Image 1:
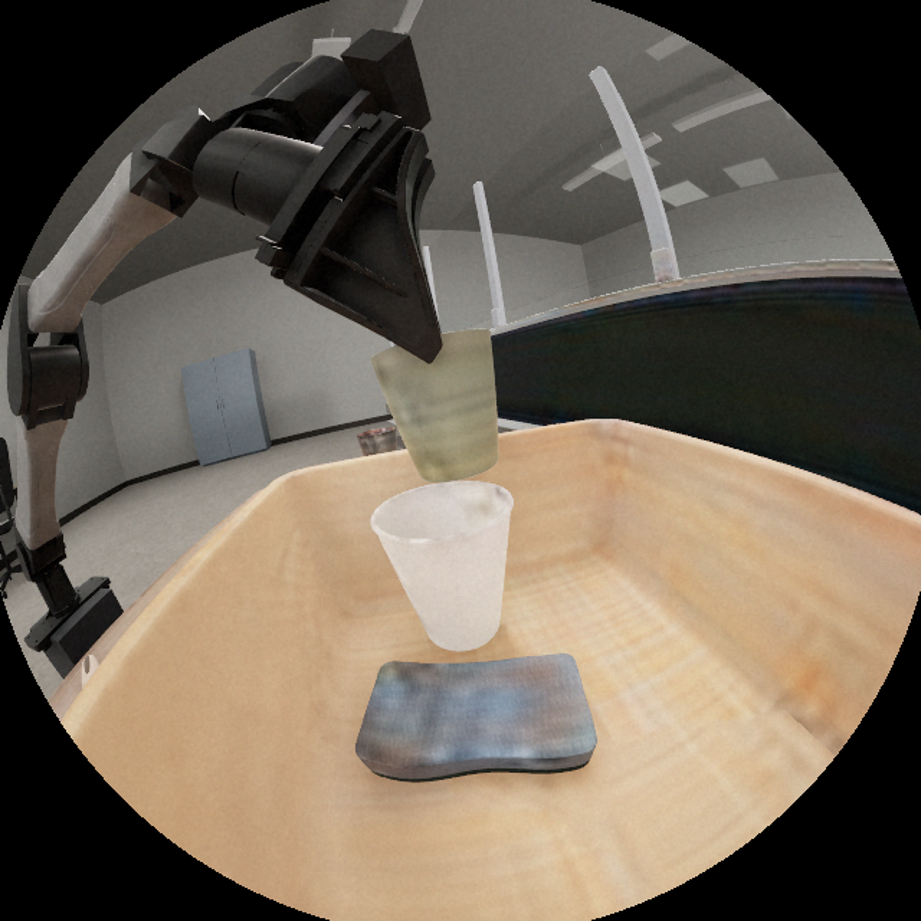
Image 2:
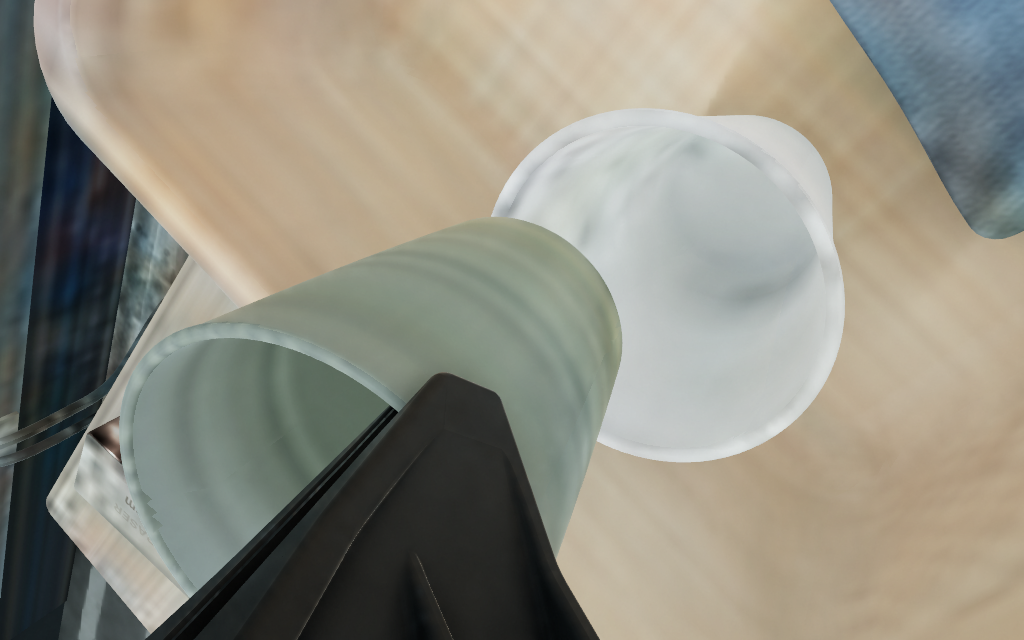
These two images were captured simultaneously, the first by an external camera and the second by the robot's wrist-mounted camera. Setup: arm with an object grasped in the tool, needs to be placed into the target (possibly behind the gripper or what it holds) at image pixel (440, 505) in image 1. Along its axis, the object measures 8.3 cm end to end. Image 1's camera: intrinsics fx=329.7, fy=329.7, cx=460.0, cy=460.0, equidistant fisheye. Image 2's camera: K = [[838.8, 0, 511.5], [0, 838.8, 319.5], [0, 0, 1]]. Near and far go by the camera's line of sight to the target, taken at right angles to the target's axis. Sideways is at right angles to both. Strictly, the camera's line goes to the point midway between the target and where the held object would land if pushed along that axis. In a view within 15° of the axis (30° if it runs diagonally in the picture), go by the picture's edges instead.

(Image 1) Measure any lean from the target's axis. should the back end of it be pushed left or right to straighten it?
right

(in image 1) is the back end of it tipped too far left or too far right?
left

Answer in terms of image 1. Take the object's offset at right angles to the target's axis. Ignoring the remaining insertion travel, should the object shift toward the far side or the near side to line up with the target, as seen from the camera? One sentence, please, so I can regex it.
It should shift toward the near side.

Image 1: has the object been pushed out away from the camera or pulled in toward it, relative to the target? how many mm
pushed out away from the camera, 21.8 mm

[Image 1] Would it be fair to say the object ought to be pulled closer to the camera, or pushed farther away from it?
pulled

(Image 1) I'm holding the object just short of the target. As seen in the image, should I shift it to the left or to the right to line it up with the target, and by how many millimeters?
To the left, 15.2 mm
